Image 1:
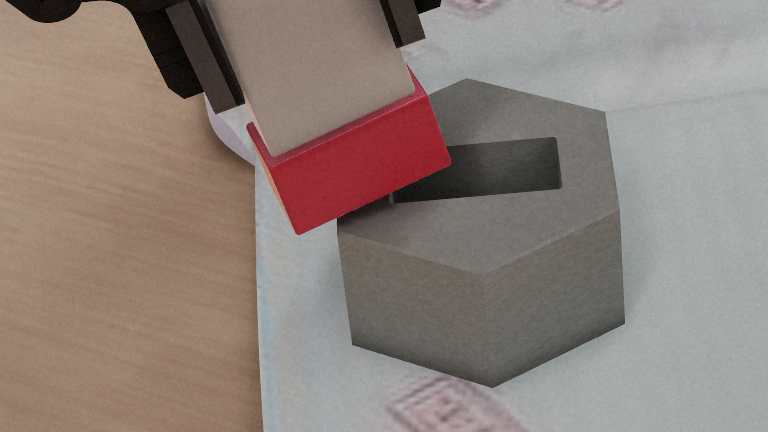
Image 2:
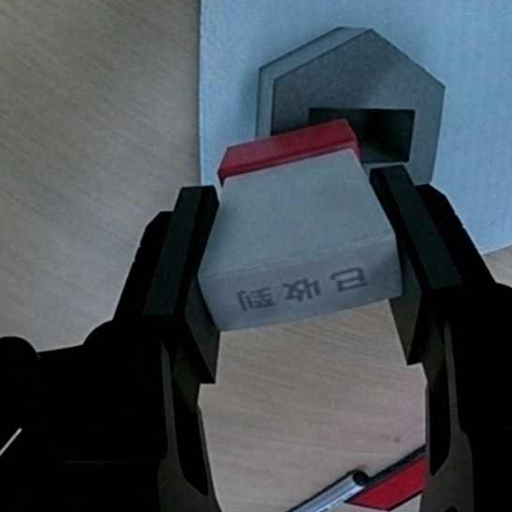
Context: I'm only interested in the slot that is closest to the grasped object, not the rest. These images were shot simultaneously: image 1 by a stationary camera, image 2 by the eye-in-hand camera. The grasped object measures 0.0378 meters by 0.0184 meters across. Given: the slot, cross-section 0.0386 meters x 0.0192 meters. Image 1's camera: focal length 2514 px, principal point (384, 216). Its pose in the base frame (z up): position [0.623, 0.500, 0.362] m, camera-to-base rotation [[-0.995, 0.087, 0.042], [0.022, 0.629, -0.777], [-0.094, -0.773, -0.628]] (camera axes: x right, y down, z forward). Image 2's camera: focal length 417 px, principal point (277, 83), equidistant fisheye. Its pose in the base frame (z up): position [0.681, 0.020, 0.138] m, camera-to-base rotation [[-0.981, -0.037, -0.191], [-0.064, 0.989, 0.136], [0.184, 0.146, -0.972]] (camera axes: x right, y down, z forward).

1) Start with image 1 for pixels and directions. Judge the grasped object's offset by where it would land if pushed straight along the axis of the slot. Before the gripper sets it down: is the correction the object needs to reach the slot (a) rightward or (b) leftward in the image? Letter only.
a
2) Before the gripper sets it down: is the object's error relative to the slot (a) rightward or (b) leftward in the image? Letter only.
b
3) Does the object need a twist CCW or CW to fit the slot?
It needs an 18° twist CW.
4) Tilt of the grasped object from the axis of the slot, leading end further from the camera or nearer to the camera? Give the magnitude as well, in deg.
Further, 2 deg
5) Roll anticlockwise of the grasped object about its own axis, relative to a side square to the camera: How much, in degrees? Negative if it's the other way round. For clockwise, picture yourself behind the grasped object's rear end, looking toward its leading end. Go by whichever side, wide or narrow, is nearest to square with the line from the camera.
+6
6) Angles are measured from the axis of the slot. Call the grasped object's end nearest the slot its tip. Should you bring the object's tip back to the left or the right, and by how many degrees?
The left, 11°
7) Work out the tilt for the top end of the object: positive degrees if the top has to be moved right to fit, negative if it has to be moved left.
+11°
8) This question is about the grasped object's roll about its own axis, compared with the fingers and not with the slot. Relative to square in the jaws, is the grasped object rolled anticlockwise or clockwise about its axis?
Anticlockwise
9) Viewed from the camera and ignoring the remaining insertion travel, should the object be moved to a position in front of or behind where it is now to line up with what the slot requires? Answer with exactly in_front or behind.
behind
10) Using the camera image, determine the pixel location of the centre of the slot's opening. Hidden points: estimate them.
(473, 169)
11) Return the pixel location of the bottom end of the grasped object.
(362, 178)
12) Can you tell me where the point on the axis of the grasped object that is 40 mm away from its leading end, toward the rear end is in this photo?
(308, 41)
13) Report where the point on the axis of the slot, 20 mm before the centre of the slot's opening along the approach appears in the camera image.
(467, 98)
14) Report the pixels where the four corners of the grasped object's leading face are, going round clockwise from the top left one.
(273, 192), (425, 121), (453, 165), (297, 237)
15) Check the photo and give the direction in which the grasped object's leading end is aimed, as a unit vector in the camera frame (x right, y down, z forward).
[0.28, 0.72, 0.64]
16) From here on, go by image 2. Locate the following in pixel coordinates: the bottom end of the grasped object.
(292, 159)
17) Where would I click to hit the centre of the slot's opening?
(362, 136)
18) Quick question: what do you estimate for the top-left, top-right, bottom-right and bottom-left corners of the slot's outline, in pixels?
(309, 107), (415, 109), (408, 162), (304, 164)
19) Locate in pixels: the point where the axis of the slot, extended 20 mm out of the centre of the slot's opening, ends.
(387, 154)
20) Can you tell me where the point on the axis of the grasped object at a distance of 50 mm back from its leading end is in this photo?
(298, 245)
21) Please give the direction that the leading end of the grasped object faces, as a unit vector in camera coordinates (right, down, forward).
[0.01, -0.17, 0.99]
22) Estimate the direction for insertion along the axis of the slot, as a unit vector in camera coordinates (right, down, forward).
[-0.18, -0.15, 0.97]
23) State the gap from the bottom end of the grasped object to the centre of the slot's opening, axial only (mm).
5.1 mm
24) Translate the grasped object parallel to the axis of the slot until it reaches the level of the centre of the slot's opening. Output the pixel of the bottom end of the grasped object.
(288, 154)
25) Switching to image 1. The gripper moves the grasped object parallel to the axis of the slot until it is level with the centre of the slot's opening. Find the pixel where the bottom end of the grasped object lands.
(364, 196)
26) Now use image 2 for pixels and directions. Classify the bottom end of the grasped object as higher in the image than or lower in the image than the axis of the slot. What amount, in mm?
Lower, 4.6 mm
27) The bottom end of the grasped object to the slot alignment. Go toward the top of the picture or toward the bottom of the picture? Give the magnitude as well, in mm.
Up, 4.6 mm
